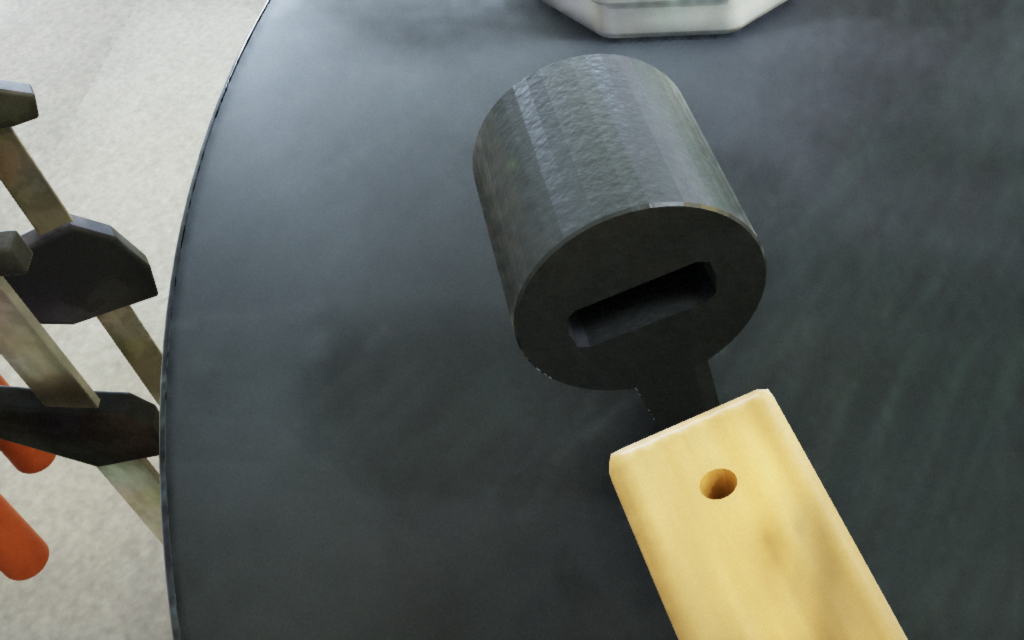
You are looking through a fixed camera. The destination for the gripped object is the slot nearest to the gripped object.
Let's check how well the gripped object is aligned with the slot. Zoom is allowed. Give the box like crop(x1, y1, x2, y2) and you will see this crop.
crop(390, 10, 1020, 640)
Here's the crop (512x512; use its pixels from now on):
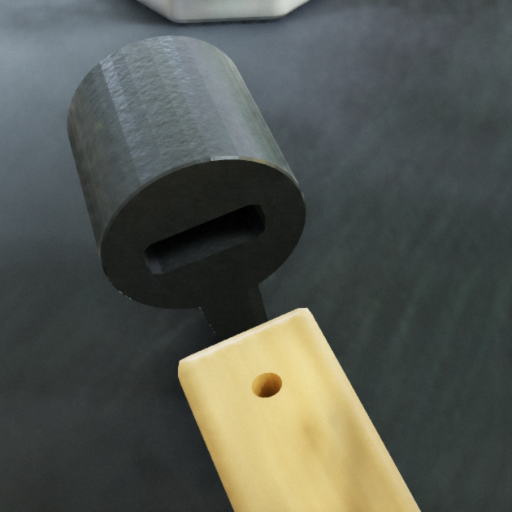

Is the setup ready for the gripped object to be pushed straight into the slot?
No. Tilt the gripped object's back end 4 degrees left, pivoting on its leading end. Shift the gripped object 9 mm away from the camera. Then guide it straight in.
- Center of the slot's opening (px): (204, 240)
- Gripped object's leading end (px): (241, 342)
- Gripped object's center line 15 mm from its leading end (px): (274, 408)
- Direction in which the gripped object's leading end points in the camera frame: [-0.26, -0.68, 0.69]
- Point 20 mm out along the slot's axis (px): (231, 309)
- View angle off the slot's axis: 49 degrees

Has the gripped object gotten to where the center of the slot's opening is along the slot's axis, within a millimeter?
No
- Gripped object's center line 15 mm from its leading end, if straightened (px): (268, 410)
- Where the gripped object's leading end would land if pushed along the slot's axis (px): (193, 216)
